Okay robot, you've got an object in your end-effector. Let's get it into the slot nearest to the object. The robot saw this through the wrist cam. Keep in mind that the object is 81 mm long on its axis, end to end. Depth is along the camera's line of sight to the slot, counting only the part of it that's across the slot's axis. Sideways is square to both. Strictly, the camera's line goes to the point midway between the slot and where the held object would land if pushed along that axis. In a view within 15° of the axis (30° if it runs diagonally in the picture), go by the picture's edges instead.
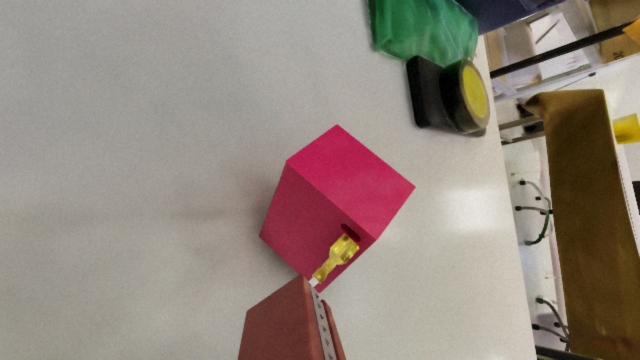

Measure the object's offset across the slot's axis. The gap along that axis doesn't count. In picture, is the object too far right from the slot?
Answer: Yes

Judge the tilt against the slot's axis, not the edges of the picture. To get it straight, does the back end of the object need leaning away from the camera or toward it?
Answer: Toward the camera
